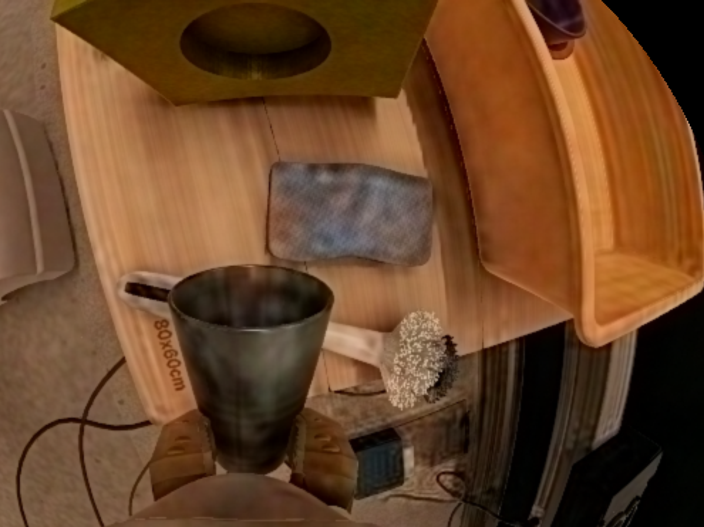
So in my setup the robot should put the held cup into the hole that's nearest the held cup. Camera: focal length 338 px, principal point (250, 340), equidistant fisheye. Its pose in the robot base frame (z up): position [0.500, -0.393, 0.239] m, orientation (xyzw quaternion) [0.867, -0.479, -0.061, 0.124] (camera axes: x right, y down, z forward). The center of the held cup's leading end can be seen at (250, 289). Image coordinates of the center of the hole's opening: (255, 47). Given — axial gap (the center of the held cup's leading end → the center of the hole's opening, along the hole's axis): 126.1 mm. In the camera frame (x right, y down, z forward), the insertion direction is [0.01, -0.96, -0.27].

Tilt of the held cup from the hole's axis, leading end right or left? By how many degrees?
Left, 1°

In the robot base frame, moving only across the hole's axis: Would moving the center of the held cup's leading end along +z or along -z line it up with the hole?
-z

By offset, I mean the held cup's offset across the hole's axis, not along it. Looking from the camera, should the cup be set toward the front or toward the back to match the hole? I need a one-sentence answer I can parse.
It should be set toward the back.

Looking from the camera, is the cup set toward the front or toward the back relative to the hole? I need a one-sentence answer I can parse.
It is set toward the front.

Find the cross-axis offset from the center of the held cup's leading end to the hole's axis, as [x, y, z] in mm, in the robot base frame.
[0.5, -0.8, -8.7]

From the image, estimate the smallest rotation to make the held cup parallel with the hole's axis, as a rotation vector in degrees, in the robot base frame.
[-8, 12, -1]

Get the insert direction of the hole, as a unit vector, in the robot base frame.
[0.85, 0.52, 0.00]

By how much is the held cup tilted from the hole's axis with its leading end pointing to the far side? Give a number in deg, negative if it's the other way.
-14
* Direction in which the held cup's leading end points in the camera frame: [0.00, -0.86, -0.50]
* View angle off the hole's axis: 56°
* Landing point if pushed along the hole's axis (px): (254, 38)
